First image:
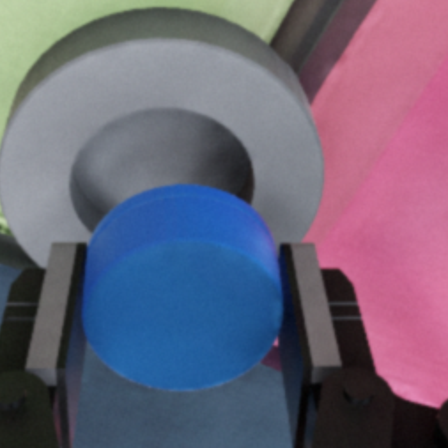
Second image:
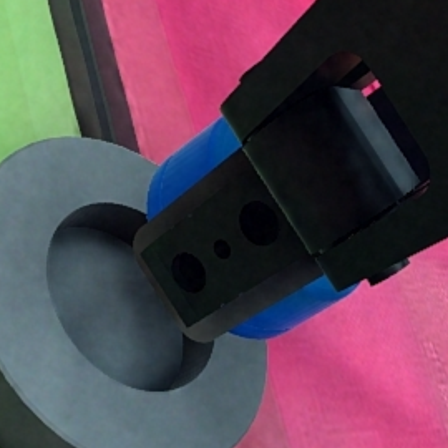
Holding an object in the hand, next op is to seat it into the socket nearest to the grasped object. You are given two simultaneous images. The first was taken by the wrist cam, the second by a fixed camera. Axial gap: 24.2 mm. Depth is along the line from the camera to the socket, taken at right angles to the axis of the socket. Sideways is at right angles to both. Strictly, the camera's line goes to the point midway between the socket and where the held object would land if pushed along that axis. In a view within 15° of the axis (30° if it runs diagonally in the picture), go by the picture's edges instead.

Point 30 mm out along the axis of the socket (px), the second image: [231, 228]
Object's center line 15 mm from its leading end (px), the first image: [183, 308]
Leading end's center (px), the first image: [182, 260]
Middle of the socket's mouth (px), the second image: [136, 294]
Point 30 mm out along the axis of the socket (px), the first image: [163, 271]
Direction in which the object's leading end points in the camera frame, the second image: [-0.62, 0.40, 0.67]
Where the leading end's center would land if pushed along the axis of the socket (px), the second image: [153, 295]
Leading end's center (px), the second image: [227, 245]
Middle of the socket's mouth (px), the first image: [163, 187]

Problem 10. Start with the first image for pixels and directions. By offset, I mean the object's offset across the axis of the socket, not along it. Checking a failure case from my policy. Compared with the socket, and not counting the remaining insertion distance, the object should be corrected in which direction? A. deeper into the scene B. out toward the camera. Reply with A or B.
B

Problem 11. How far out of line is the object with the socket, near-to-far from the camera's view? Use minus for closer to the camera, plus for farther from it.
+2 mm
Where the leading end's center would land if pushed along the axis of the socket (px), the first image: [180, 194]
